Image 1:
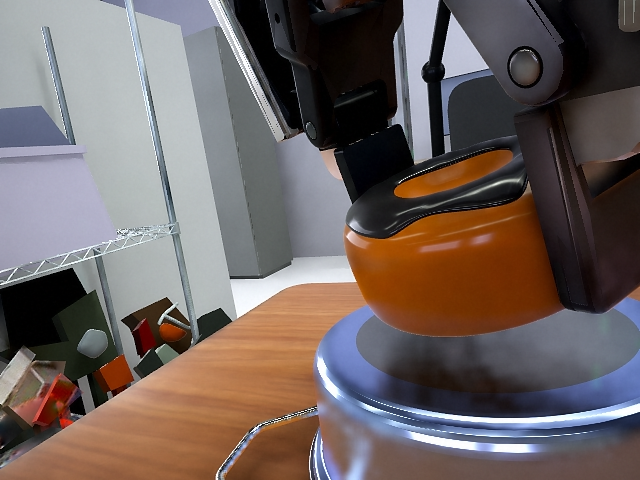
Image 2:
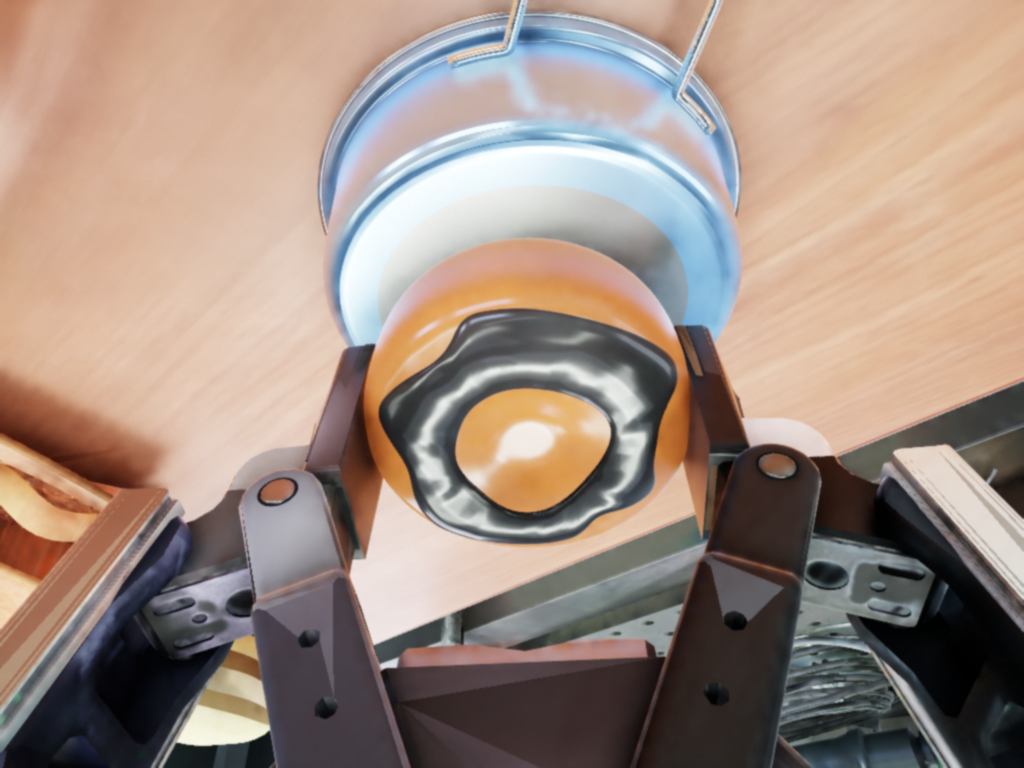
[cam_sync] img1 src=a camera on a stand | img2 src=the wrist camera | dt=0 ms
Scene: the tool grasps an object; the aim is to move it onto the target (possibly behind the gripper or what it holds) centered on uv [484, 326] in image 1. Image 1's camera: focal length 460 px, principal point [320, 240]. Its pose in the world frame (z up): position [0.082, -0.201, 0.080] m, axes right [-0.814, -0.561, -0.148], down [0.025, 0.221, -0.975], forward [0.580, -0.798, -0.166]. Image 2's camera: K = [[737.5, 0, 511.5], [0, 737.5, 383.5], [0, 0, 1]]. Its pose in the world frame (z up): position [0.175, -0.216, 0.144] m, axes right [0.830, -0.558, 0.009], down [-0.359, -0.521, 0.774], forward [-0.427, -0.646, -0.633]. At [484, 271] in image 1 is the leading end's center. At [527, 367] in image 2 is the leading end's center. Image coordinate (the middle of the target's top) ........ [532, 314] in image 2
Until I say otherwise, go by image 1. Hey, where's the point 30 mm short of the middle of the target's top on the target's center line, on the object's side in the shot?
[473, 210]
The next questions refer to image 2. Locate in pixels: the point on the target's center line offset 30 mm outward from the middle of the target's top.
[536, 427]
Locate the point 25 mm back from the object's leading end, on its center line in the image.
[528, 449]
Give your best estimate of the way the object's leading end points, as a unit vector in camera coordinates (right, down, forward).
[0.01, -0.59, 0.81]
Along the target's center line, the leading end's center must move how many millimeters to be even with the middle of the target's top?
14.8 mm
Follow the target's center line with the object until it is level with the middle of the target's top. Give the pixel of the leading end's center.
[525, 315]
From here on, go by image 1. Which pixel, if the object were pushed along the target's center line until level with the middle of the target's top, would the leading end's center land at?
[489, 328]
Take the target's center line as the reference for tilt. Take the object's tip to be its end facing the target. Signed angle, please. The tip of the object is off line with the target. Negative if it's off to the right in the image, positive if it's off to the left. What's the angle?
-10.5°
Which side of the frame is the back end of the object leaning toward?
Left
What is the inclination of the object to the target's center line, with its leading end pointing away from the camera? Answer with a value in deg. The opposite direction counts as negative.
10.3
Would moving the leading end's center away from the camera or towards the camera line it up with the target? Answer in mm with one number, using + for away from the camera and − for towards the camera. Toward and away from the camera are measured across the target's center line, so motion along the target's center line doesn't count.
0.9
